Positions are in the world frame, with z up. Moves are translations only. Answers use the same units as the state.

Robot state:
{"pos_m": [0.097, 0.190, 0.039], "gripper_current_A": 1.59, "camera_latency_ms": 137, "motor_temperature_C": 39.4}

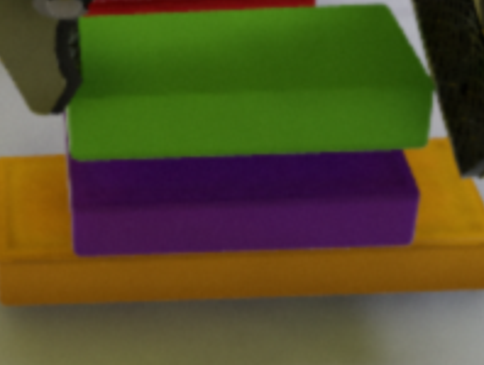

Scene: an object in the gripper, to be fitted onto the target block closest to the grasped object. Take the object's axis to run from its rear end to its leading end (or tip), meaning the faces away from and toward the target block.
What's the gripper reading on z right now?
0.039 m
